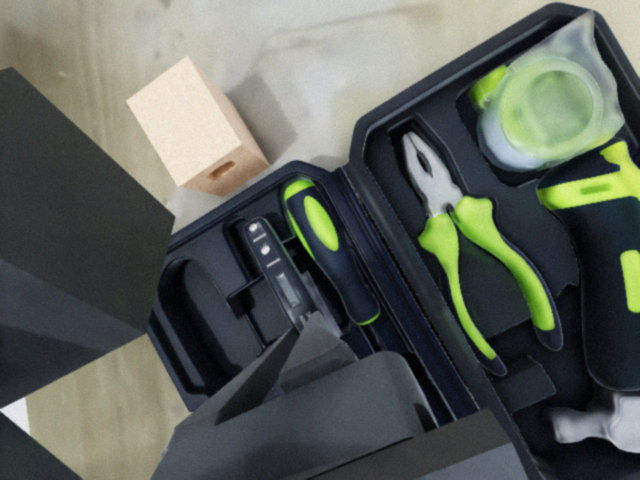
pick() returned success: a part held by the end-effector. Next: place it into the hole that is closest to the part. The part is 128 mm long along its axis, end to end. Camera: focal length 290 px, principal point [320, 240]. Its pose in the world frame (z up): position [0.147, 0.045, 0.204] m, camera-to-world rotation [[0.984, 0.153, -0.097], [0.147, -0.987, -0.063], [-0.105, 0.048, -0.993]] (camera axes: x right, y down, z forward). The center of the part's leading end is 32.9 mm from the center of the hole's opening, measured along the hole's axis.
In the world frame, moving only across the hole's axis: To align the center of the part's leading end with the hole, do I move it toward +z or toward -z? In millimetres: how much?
3.5 mm +z

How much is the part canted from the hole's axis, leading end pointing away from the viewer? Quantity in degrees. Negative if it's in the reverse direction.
8

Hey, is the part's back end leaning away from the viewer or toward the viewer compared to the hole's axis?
toward

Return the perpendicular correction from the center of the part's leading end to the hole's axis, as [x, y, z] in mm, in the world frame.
[0.8, 0.7, 3.5]

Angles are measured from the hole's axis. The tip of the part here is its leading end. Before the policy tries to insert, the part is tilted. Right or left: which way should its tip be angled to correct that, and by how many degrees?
Left, 2 degrees

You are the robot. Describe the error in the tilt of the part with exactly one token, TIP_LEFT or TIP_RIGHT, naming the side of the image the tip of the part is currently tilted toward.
TIP_RIGHT

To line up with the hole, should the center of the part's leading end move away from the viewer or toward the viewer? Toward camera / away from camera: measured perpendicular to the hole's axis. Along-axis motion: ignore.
toward

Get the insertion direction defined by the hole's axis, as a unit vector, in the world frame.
[-0.65, 0.76, 0.00]
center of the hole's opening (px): [222, 170]
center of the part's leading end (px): [252, 221]
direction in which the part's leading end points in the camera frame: [-0.50, -0.85, 0.16]
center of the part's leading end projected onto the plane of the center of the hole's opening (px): [223, 172]
